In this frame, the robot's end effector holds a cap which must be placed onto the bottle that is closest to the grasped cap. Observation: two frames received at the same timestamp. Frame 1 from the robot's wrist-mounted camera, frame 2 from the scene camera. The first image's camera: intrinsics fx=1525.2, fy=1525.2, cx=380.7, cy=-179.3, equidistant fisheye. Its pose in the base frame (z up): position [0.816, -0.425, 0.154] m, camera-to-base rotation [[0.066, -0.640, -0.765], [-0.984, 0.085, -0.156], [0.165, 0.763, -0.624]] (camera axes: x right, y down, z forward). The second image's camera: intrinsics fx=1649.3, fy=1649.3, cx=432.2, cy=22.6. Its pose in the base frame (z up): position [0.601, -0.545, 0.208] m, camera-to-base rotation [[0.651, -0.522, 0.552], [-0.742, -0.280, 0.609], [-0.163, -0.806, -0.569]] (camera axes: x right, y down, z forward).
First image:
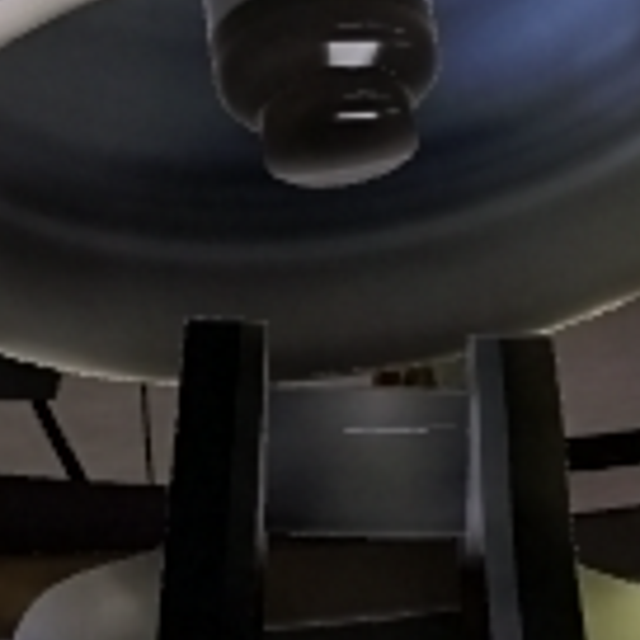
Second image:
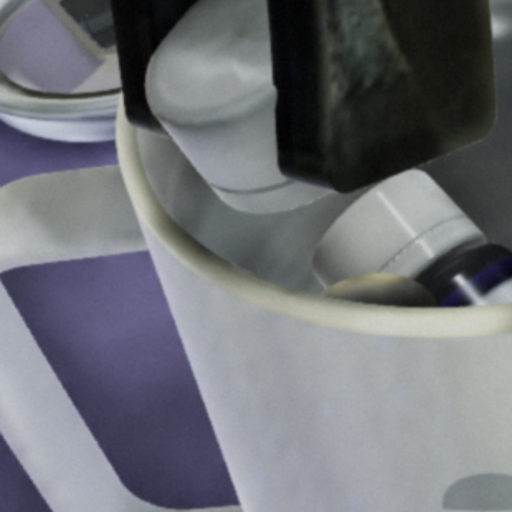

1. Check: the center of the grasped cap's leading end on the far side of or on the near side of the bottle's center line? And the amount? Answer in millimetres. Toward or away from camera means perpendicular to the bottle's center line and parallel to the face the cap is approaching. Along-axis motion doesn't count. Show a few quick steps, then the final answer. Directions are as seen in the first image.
The first image: leading end at (369,394), bottle at (342,151)
The second image: leading end at (306,129), bottle at (366,326)
Let g be the gap along the axis, d the offset away from the first image's camera, and s the offset to the right in the first image
s ≈ -1.5 mm
In the first image it looks 23.4 mm out along the axis: 0.89 g + 0.45 d = 23.4
In the second image it looks 19.9 mm out along the axis: 0.72 g - 0.48 d - 0.51 s = 19.9
Solving: g = 26.4 mm, d = -0.2 mm
Answer: 0.2 mm to the near side
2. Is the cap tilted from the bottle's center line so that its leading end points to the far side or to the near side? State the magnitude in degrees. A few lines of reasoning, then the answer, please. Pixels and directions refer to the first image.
If it were straight, the cap would be seen about 72° from end-on
It's seen about 86° from end-on
Its rear end leans 86 - 72 = 14° to the far side, so its leading end points to the near side
Answer: 14° to the near side
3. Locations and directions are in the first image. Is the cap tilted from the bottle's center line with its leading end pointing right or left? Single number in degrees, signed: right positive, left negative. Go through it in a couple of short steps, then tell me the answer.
Leading end at (369,394)
10 mm back along its center line: (366,498)
If it were straight, that would be at (386,493)
The difference has a component of 20.8 px left
At about 10.83 px/mm, that's 20.8 / 10.83 = 1.9 mm
Its rear end leans asin(1.9 / 10) = 11° that way, so its leading end points right
Answer: 11
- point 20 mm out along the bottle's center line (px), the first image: (373,331)
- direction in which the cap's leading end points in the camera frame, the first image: [0.02, -0.90, 0.43]
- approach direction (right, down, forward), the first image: [-0.17, -0.76, 0.62]
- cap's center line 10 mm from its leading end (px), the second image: (255,61)
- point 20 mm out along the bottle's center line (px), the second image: (328,185)
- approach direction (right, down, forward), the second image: [0.16, 0.81, 0.57]
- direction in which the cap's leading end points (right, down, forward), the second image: [0.44, 0.68, 0.58]
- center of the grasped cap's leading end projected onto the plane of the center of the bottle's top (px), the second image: (357,319)
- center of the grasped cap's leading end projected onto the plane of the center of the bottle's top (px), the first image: (327,151)
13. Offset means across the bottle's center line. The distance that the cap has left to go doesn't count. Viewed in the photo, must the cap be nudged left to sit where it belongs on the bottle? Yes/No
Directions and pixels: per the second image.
No
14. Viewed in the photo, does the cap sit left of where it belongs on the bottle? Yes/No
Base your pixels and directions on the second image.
Yes
